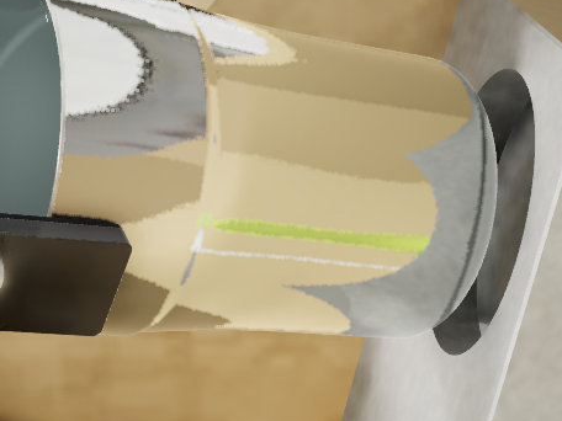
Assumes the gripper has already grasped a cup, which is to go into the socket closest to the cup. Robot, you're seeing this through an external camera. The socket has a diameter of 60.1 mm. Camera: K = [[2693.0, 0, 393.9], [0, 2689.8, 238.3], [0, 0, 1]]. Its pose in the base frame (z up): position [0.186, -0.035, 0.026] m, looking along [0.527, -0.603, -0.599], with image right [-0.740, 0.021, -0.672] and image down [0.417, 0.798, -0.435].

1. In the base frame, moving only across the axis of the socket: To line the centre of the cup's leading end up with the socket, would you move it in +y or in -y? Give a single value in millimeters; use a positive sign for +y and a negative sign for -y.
5
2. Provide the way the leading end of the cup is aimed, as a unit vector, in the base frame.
[-0.35, -0.19, -0.92]
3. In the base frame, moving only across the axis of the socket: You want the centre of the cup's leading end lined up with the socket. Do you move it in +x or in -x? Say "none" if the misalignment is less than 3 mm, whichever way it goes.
-x
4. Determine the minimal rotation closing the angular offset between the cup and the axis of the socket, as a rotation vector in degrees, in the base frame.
[10, 7, -5]
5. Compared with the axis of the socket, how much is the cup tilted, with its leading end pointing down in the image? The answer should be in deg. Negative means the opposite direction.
-4
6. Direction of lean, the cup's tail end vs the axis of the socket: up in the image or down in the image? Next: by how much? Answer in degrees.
Down, 4 degrees
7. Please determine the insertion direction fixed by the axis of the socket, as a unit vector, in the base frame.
[-0.47, 0.00, -0.88]
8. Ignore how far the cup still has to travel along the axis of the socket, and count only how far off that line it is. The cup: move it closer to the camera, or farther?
Closer
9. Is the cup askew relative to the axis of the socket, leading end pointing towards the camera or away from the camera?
Away
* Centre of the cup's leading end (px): (438, 201)
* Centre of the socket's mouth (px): (479, 211)
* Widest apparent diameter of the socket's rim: 292 px
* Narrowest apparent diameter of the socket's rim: 91 px
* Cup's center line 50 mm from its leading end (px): (221, 175)
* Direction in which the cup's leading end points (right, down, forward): [0.87, 0.10, 0.48]
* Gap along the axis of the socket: 7 mm
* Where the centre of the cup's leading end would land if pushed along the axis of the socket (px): (467, 207)
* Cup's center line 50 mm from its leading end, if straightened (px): (207, 153)
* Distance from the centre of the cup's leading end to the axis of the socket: 8 mm
